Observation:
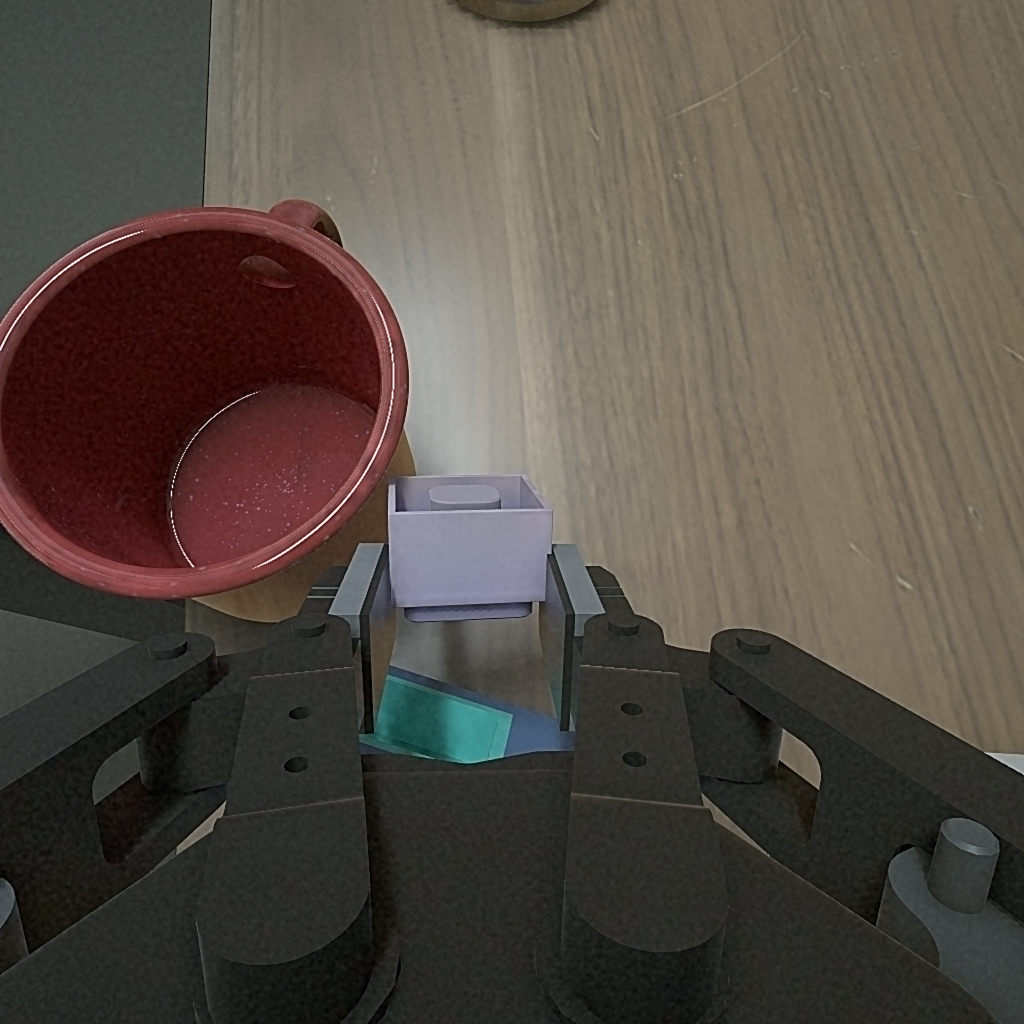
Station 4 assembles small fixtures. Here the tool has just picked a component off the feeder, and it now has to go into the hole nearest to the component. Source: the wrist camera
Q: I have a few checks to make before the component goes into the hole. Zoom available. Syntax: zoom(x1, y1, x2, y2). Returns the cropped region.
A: zoom(150, 360, 650, 860)
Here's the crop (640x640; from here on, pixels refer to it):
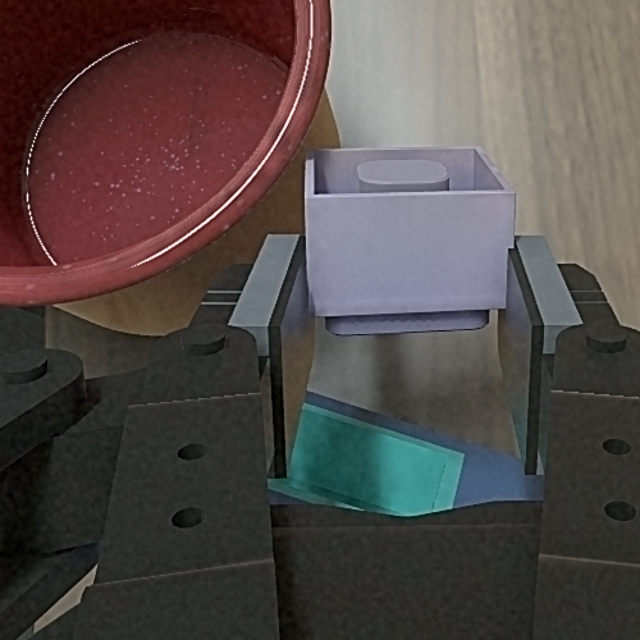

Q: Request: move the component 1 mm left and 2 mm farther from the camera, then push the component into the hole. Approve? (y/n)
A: No. Tilt the component's tail end 15.2 degrees right and 9.3 degrees farther from the camera, pivoting on its leading end. Roll it 15.6 degrees clockwise, as seen from its tail end. Then make that move, and slide it straight in.

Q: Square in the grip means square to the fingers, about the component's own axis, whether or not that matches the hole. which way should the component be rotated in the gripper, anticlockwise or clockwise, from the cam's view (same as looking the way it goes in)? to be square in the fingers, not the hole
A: clockwise

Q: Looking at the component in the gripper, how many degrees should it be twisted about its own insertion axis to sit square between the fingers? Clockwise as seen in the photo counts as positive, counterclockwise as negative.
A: 5.6°

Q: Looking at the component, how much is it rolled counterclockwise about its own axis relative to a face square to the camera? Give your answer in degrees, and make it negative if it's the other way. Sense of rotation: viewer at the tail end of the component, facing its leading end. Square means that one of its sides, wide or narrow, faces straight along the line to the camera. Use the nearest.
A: +5.3

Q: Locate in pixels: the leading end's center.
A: x=402, y=302

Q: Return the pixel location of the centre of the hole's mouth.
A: x=351, y=461

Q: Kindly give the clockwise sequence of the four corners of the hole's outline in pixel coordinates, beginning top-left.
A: x=290, y=404, x=448, y=455, x=426, y=530, x=235, y=468

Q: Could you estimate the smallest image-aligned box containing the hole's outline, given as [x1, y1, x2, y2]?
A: [235, 404, 448, 530]

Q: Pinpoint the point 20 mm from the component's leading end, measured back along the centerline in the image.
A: x=402, y=190

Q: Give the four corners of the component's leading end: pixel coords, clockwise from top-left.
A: x=323, y=277, x=466, y=272, x=492, y=330, x=325, y=338

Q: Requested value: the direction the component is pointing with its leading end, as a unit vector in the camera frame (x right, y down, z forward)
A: [-0.02, 0.96, 0.27]

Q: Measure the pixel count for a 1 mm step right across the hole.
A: 5.6

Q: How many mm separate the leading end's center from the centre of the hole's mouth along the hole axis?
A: 31 mm

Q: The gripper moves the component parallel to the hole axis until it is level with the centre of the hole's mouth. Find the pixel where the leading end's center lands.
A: x=354, y=467

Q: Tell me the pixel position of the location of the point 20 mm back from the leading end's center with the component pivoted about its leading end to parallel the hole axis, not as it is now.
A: x=434, y=191
